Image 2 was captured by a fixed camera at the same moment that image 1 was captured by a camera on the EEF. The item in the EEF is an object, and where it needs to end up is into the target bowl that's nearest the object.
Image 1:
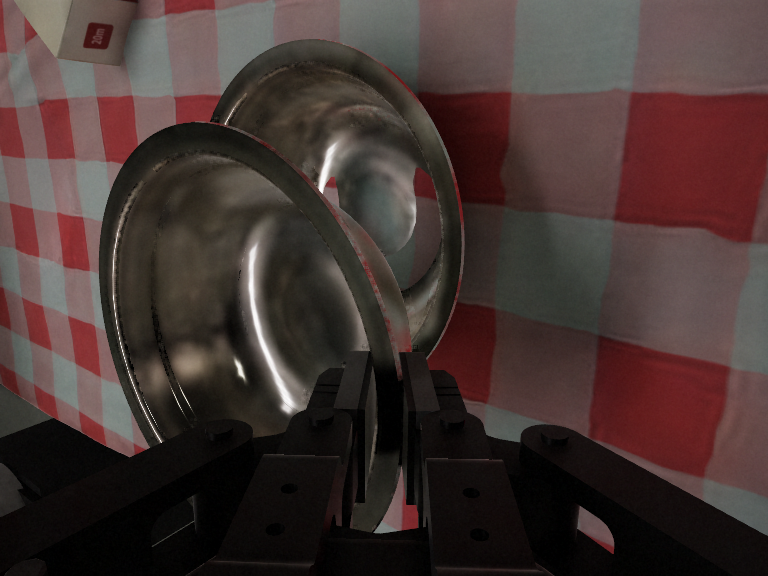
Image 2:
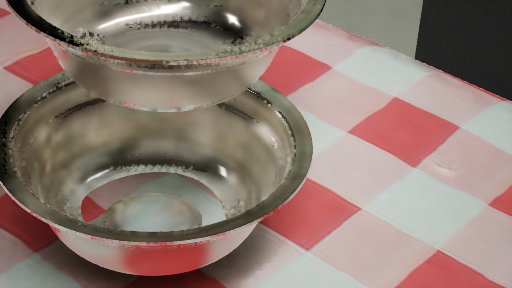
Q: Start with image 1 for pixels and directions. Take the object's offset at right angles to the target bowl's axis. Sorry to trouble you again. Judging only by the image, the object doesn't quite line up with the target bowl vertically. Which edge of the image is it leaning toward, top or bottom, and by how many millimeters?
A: Bottom, 32 mm
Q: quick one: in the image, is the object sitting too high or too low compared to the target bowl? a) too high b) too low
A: b
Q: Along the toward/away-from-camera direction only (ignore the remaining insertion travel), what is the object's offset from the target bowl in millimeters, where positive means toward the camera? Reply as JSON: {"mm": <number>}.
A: {"mm": 9}
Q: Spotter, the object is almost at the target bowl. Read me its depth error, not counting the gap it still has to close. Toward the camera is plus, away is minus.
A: +9 mm
